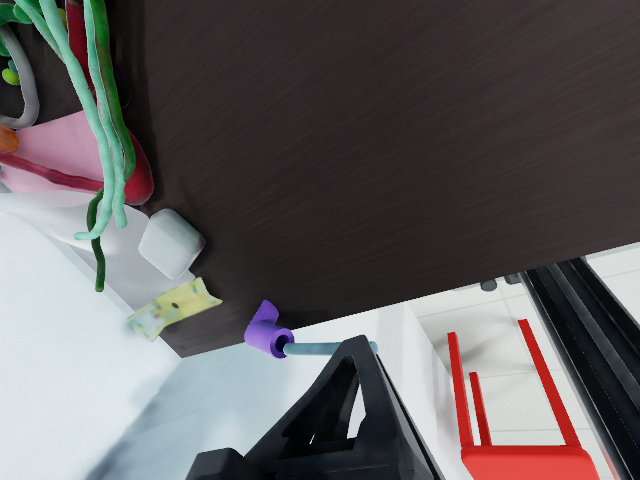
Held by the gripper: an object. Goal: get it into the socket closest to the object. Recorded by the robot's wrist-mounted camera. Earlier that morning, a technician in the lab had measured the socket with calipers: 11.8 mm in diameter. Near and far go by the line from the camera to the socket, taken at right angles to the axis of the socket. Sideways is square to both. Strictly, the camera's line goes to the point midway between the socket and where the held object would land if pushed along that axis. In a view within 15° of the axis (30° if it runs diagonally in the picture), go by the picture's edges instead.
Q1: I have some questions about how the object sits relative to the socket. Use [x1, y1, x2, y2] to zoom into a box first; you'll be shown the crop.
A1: [260, 290, 360, 390]
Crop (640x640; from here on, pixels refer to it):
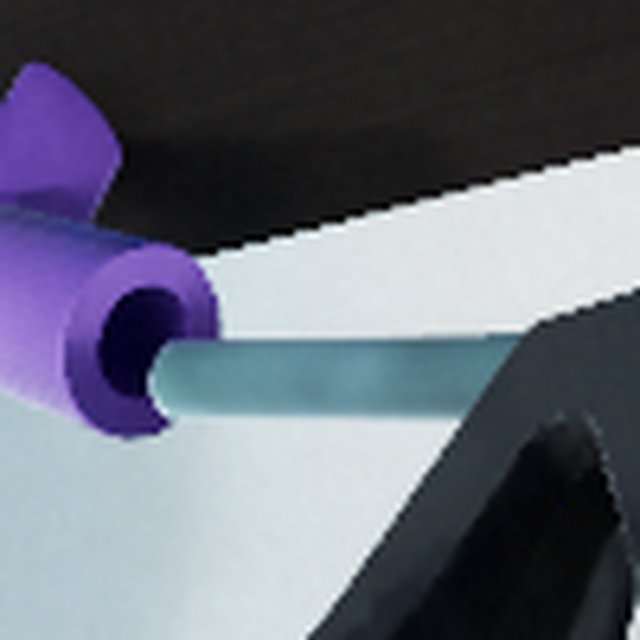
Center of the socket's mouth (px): (145, 341)
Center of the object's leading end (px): (177, 379)
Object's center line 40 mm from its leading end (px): (469, 378)
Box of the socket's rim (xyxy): [97, 284, 191, 399]
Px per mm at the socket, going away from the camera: 7.8
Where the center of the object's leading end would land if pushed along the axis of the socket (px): (153, 371)
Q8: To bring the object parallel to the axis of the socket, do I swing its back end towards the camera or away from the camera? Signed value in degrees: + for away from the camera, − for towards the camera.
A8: -6
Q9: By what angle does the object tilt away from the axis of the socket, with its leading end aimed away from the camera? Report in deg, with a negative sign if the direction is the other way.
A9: -6
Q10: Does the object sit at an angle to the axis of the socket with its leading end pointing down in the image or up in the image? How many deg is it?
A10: Down, 12°
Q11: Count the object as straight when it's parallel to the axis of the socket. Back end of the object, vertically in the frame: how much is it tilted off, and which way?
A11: 12°, up
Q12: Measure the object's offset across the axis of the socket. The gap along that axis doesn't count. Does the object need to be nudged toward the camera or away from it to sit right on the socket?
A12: Toward it
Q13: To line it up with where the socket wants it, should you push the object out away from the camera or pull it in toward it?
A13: Pull in
